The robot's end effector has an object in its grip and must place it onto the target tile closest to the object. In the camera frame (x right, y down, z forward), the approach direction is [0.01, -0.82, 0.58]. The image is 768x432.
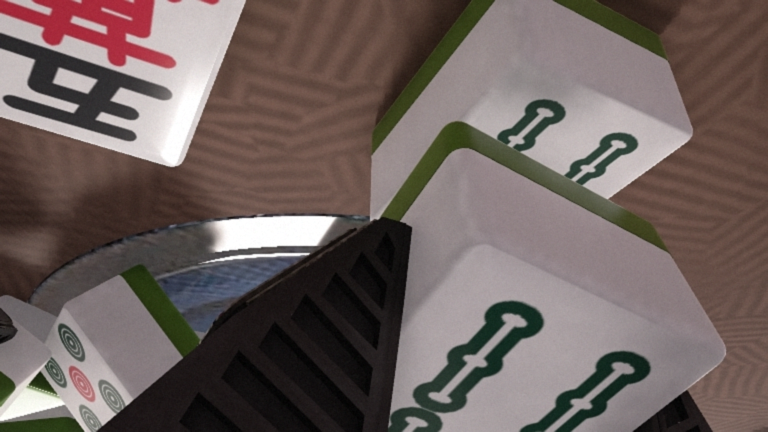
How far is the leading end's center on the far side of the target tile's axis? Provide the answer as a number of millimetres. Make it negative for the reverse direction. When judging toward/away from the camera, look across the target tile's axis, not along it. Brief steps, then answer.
Leading end at (457, 290), target tile at (516, 186)
Gap along the axis ≈ 22.7 mm
Pushed straight on, it lands at (450, 175)
Its miss has a component of 18.1 px towards the camera
Scale that way ≈ 3.48 px/mm
Offset = 18.1 / 3.48 = 5.2 mm
So: -5.2
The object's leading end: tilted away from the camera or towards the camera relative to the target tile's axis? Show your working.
If it were straight, the object would be seen about 62° from end-on
It's seen about 43° from end-on
Its back end leans 62 - 43 = 19° towards the camera, so its leading end points away from the camera
So: away
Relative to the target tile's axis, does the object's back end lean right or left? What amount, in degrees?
right, 5 degrees
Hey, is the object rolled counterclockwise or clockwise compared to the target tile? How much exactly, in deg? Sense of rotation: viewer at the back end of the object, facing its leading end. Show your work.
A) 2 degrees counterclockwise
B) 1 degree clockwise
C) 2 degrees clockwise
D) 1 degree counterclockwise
Across its leading end, its midline runs from (356, 245) to (549, 330)
Matched to the target tile, that would run from (354, 248) to (551, 328)
So it's rolled about 2° clockwise
So: C
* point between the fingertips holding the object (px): (470, 327)
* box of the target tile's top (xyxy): [364, 52, 702, 272]
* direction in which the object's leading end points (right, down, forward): [-0.02, -0.58, 0.81]
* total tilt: 19 degrees
